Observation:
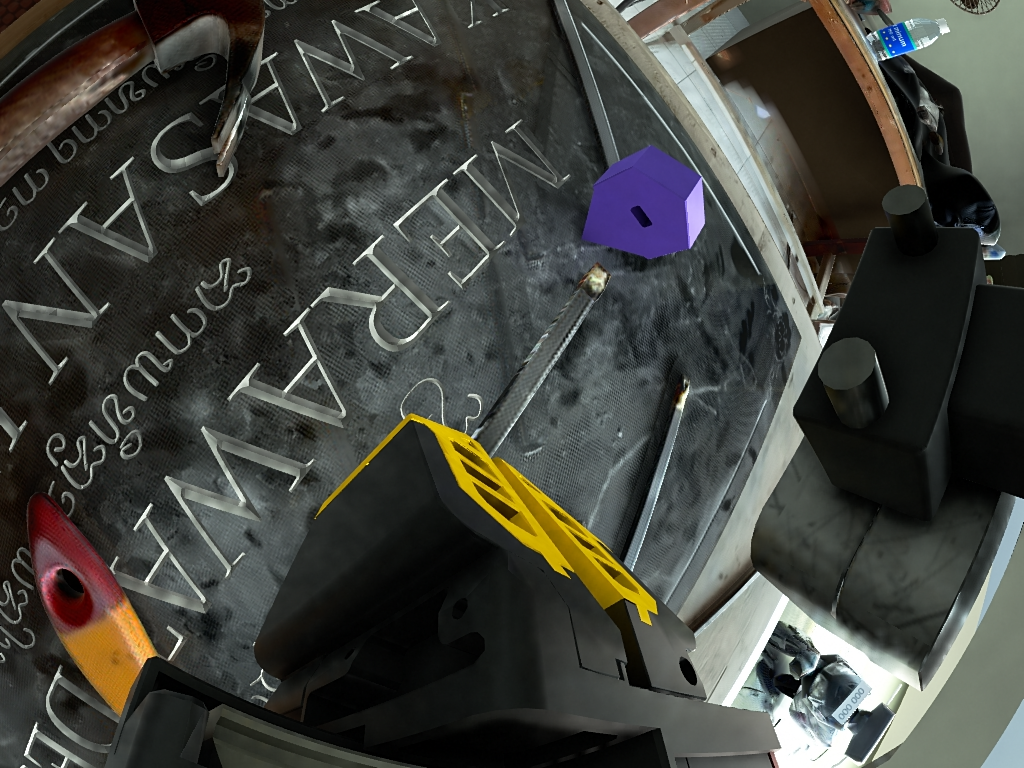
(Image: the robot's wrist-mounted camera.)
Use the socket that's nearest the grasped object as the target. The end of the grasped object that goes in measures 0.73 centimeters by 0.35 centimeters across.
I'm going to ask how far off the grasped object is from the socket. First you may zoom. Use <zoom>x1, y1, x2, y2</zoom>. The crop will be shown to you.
<zoom>490, 150, 720, 380</zoom>
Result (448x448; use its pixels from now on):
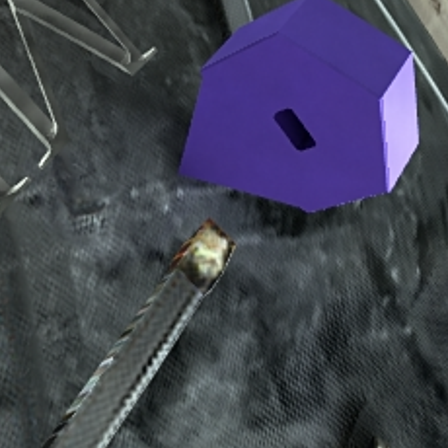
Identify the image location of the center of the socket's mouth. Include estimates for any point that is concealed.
[294, 129]
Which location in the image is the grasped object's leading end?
[222, 231]
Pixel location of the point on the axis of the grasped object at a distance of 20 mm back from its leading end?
[156, 327]
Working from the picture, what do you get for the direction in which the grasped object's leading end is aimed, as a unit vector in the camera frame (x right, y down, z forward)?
[0.56, -0.81, 0.19]
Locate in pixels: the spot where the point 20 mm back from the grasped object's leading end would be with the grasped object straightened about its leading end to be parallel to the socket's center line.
[157, 318]
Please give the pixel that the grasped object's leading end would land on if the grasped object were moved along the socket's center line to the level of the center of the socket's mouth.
[306, 117]
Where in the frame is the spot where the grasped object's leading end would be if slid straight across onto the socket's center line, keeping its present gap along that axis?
[210, 243]
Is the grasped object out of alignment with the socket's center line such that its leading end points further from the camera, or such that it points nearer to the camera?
nearer
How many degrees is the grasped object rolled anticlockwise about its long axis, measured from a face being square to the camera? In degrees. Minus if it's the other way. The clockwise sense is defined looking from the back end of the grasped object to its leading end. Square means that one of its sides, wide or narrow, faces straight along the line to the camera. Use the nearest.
-22
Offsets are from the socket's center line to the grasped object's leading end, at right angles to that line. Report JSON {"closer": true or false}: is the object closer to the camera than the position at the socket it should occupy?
{"closer": true}
